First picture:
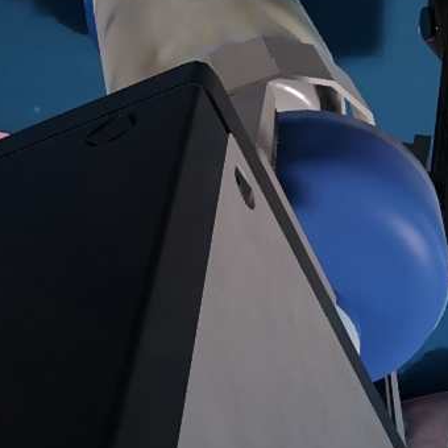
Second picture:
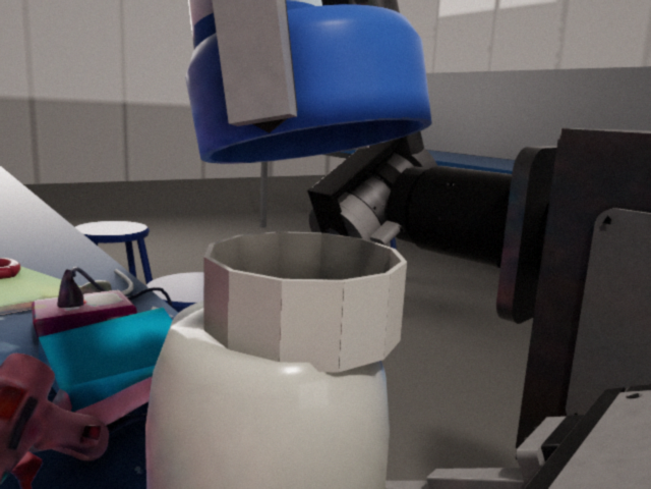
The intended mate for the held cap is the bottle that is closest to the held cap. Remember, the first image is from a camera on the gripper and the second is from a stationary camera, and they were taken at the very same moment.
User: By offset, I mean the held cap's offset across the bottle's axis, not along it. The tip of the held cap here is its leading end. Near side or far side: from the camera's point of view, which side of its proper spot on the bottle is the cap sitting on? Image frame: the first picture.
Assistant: Near side
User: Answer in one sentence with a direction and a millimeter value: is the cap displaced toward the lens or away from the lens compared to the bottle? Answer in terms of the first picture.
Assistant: It is displaced 2.1 mm toward the lens.
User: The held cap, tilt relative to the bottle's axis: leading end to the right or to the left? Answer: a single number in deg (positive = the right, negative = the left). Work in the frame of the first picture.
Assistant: 14.3
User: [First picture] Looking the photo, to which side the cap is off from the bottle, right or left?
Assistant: Right
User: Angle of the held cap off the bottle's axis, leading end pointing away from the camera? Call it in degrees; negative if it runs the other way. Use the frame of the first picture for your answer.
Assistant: 5.5
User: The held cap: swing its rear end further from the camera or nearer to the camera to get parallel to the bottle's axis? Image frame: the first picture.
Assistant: Further
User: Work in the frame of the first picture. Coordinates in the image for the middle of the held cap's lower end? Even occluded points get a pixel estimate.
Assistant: [308, 228]
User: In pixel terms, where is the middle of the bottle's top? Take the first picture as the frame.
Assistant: [280, 171]
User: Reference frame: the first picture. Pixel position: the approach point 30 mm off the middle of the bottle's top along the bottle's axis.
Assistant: [307, 239]
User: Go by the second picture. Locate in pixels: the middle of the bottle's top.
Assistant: [305, 252]
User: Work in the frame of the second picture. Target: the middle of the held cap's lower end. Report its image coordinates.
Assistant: [316, 143]
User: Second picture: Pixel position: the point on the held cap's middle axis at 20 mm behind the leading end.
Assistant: [304, 66]
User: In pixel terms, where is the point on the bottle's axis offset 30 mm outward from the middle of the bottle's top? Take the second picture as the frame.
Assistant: [309, 139]
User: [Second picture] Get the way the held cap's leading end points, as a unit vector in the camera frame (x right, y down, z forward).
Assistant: [0.15, 0.99, 0.05]
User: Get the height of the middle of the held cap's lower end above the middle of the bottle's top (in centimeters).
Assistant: 2.90
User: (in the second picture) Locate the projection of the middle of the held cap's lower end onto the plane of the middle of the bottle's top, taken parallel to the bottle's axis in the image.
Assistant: [311, 251]
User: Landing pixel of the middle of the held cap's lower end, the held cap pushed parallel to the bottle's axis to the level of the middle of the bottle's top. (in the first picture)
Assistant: [281, 163]
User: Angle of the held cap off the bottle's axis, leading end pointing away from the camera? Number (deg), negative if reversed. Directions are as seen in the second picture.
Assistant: -10.4
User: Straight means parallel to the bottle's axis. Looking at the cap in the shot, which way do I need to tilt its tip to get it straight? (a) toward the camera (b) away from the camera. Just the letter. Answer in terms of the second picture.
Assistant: b
